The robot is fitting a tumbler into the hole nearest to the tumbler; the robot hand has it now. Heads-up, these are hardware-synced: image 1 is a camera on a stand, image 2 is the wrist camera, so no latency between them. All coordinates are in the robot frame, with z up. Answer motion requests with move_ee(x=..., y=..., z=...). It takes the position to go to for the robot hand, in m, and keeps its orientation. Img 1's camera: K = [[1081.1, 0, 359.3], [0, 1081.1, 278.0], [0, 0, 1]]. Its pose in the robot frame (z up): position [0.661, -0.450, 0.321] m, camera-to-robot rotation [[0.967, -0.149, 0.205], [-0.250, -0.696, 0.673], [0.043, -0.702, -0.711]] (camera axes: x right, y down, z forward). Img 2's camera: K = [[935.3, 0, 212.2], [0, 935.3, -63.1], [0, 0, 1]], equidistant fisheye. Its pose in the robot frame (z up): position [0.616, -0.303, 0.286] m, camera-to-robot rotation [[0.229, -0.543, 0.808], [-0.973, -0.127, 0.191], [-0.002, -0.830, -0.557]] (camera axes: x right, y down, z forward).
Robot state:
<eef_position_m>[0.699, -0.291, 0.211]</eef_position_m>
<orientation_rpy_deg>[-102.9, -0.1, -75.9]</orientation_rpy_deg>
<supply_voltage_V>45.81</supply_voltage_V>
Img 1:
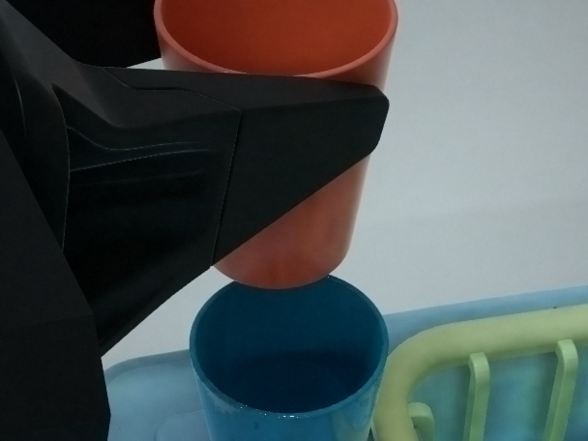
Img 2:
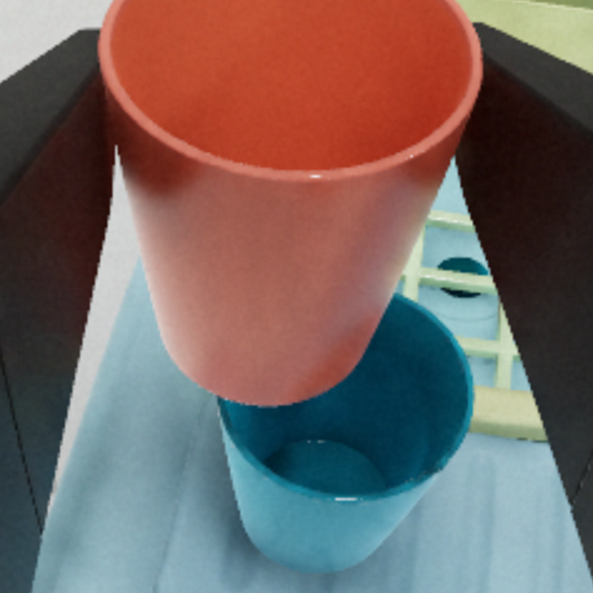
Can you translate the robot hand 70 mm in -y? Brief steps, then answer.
Now at [0.699, -0.291, 0.211]
Move by [0.000, -0.070, 0.000]
x: 0.699 + 0.000 = 0.699
y: -0.291 - 0.070 = -0.361
z: 0.211 + 0.000 = 0.211
So: move_ee(x=0.699, y=-0.361, z=0.211)
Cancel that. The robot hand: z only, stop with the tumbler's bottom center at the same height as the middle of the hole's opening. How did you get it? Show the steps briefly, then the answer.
Now at [0.699, -0.291, 0.211]
Move by [0.000, 0.000, -0.016]
x: 0.699 + 0.000 = 0.699
y: -0.291 + 0.000 = -0.291
z: 0.211 - 0.016 = 0.195
So: move_ee(x=0.699, y=-0.291, z=0.195)
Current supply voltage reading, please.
45.81 V
